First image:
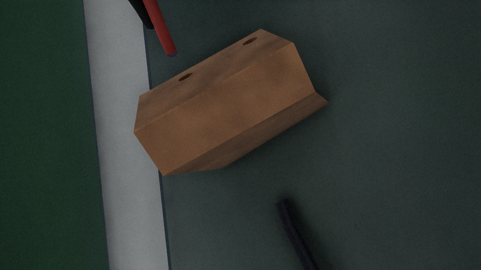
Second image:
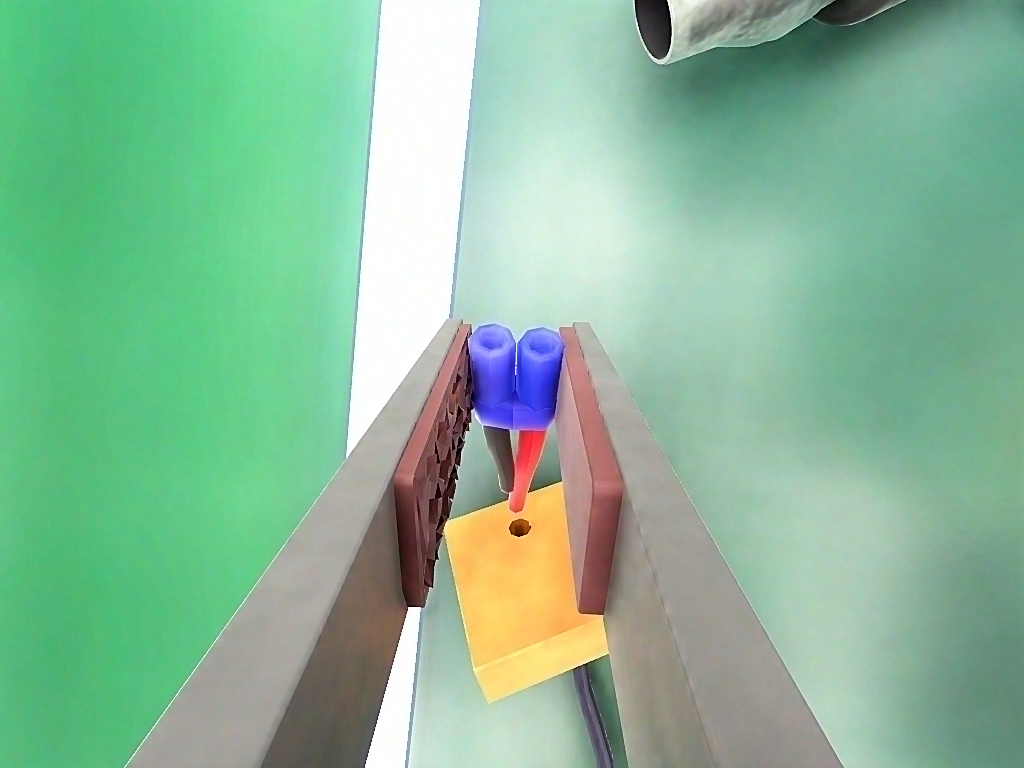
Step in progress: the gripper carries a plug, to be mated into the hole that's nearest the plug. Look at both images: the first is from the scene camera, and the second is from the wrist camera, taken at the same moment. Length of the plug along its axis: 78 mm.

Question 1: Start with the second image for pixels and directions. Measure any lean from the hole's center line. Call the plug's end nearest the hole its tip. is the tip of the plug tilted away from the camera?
yes
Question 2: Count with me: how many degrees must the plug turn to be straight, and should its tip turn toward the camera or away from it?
18 degrees, toward the camera.
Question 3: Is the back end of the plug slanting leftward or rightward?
It slants rightward.
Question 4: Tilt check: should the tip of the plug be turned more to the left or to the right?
right
